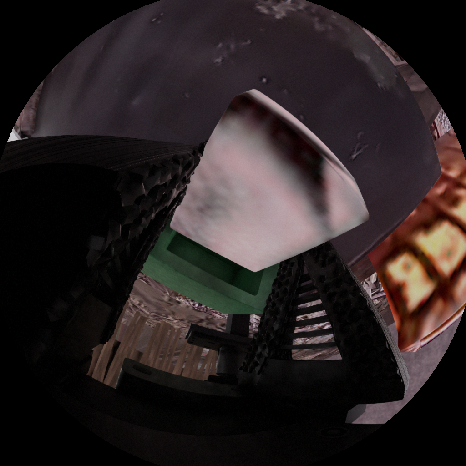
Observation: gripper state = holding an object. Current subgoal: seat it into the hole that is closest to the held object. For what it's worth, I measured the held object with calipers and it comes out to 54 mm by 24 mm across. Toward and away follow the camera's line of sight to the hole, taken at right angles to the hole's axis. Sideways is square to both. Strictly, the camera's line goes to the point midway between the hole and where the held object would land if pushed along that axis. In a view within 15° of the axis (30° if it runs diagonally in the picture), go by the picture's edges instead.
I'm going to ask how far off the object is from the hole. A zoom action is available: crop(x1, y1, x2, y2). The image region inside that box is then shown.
crop(140, 100, 380, 340)
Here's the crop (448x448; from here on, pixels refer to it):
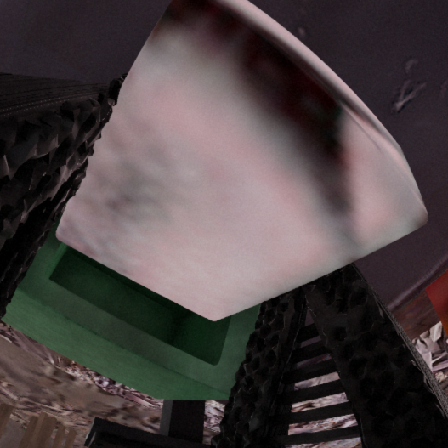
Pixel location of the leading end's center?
(150, 252)
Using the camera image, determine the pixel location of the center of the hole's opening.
(152, 285)
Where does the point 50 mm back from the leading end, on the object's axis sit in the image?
(266, 146)
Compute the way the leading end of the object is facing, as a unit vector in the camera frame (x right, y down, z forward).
[-0.48, 0.40, 0.78]
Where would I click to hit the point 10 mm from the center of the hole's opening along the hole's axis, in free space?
(168, 274)
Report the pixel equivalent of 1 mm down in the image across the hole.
3.4
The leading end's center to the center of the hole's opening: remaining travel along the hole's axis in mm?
2 mm
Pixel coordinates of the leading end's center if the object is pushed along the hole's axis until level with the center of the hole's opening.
(148, 254)
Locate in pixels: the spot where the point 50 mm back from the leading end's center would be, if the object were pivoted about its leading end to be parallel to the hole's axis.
(263, 147)
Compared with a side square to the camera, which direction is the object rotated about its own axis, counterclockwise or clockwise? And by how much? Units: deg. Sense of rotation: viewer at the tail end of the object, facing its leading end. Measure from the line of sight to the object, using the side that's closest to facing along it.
counterclockwise, 22°
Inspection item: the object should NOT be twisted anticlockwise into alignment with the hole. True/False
True
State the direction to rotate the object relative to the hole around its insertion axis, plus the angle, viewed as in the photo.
clockwise, 3°
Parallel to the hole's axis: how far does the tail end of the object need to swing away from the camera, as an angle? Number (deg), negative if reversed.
-1
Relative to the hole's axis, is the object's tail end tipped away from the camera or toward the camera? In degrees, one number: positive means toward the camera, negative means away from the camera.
-1
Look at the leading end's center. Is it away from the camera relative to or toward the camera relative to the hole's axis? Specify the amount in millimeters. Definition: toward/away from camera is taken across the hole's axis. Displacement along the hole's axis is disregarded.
away, 6 mm
